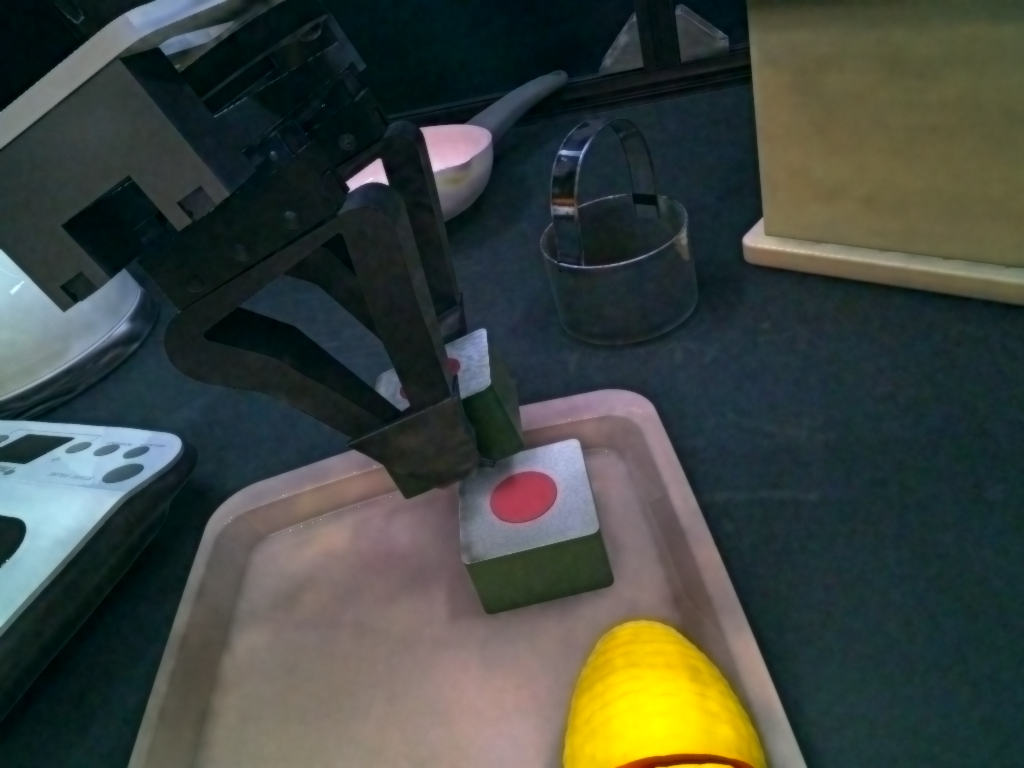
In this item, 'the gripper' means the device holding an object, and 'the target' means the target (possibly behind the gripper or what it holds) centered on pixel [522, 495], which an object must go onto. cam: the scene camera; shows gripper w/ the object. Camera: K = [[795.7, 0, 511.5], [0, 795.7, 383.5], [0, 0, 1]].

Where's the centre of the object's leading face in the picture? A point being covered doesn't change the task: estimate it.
(464, 440)
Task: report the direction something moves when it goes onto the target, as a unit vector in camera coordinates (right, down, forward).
[0.25, 0.77, 0.58]
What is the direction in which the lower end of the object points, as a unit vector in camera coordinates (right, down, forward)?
[0.42, 0.79, 0.44]
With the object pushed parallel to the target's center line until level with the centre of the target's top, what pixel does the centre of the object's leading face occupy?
(470, 455)
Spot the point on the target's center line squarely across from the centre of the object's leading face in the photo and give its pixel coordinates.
(517, 479)
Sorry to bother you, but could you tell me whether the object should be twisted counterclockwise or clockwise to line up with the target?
Clockwise
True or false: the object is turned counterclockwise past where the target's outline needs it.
True
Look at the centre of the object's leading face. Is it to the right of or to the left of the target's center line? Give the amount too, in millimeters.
left, 10 mm
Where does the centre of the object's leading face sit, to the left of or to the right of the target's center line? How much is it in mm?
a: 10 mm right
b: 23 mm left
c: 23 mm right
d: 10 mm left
d
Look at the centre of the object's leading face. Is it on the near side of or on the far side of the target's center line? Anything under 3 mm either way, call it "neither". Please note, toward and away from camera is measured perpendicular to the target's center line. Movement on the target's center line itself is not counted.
far side
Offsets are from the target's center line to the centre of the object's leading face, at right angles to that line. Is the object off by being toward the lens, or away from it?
Away from the lens, 23 mm.
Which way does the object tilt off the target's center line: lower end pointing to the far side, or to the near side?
near side
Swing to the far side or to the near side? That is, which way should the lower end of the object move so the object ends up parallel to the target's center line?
far side
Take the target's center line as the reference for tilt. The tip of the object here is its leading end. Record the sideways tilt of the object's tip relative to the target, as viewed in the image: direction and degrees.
Right, 8°
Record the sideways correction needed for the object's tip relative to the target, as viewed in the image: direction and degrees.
Left, 8°
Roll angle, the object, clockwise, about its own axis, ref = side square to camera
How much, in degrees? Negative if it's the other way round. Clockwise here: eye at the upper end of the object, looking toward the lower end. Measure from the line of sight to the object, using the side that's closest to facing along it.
15
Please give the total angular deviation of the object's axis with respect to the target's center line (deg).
12°
